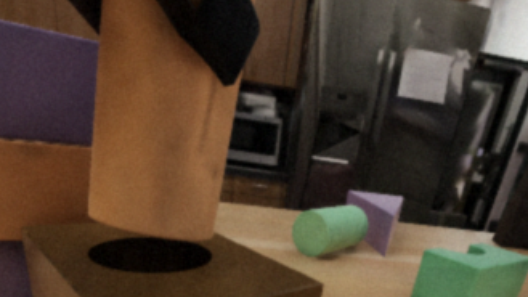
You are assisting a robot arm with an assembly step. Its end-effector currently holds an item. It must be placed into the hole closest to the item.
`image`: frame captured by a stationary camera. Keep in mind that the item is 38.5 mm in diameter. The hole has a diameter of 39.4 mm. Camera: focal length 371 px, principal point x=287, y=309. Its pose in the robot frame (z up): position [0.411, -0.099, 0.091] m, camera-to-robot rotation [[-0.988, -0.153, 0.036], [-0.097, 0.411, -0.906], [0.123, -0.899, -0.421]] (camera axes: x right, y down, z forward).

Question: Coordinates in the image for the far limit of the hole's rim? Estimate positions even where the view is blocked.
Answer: x=152, y=237
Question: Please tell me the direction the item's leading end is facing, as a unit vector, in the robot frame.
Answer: [0.11, 0.11, -0.99]
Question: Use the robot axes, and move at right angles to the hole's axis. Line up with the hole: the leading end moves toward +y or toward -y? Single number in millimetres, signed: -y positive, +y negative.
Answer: -0.3
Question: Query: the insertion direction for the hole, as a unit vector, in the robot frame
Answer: [0.00, 0.00, -1.00]
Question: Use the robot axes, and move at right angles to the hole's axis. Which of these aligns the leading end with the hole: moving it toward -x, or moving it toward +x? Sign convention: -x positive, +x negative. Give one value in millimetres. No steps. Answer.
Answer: -0.4
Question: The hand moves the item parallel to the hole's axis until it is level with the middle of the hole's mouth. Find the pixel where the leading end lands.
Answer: x=154, y=252
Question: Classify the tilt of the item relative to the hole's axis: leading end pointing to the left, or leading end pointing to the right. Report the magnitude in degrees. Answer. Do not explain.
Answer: Left, 8 degrees
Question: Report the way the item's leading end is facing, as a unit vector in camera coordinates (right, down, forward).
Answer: [-0.24, 0.92, 0.32]
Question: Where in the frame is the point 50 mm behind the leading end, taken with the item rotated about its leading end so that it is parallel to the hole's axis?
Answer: x=148, y=42
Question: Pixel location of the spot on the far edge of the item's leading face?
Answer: x=153, y=215
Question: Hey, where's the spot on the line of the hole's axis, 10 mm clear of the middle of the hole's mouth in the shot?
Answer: x=152, y=223
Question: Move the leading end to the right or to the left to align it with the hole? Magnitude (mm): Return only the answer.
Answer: Left, 0.5 mm
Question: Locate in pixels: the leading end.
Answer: x=154, y=225
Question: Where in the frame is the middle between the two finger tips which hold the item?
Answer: x=194, y=55
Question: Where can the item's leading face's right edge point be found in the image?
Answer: x=212, y=236
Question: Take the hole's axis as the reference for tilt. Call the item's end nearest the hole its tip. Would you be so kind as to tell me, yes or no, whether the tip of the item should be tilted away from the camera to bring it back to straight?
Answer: Yes
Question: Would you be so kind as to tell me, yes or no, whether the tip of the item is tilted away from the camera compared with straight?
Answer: No
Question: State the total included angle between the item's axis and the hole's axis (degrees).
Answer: 9 degrees
